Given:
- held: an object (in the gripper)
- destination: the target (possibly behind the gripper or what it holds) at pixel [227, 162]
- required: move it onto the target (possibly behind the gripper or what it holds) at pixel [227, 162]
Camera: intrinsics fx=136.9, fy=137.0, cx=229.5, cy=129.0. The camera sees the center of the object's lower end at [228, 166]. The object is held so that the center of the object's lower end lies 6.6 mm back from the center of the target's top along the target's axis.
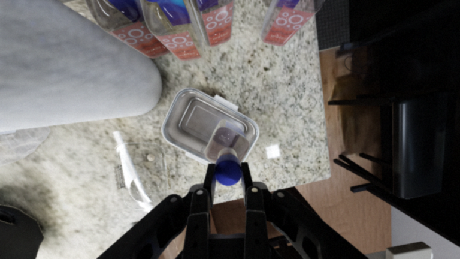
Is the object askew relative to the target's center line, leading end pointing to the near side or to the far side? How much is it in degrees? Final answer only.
0 degrees
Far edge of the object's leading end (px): [228, 178]
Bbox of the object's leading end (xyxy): [215, 154, 241, 178]
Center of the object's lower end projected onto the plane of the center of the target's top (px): [228, 164]
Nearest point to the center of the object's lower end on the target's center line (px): [227, 165]
